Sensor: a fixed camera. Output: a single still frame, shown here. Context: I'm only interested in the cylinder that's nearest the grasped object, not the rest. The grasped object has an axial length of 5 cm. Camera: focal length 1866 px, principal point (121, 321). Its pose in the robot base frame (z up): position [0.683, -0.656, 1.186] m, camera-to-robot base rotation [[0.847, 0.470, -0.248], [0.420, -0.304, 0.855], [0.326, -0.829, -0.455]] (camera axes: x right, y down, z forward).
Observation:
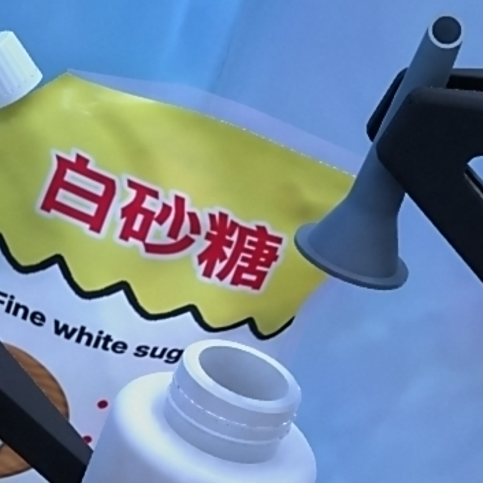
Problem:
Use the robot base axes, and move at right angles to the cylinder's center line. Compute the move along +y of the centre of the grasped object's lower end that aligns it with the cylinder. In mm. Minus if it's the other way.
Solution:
-0.3

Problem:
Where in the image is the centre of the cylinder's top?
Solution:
(243, 372)

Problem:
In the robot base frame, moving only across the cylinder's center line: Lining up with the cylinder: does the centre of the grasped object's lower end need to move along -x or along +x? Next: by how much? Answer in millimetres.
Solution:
-x, 9.8 mm

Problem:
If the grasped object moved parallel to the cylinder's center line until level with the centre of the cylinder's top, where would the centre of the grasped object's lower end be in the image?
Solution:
(287, 395)

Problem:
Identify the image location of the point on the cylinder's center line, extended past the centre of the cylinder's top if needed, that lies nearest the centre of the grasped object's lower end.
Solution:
(304, 234)

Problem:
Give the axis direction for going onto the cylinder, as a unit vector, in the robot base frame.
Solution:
[0.00, 0.00, -1.00]

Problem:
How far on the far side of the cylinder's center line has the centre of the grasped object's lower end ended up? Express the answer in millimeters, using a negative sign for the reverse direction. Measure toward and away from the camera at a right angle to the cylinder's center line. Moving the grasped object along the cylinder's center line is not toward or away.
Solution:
-1.5

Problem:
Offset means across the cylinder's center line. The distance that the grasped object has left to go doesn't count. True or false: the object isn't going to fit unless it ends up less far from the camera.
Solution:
False

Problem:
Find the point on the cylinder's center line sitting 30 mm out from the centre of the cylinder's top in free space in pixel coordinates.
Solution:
(300, 243)

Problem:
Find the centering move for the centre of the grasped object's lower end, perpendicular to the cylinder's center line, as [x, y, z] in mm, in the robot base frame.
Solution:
[-9.8, -0.3, 0.0]

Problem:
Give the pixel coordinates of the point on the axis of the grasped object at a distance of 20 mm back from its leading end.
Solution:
(389, 165)

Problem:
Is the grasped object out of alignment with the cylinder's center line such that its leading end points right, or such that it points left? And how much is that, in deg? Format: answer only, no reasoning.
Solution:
Right, 1.3 degrees

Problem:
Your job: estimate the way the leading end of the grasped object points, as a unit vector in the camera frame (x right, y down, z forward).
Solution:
[-0.31, 0.84, 0.45]

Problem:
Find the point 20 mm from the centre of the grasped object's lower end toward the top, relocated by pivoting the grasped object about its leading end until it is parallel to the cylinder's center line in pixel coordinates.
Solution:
(391, 166)

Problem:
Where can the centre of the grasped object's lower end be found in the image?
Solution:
(350, 258)

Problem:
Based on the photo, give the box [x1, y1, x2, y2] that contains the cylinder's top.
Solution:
[185, 336, 303, 409]

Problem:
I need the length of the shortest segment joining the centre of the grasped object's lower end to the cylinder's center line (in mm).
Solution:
9.8 mm
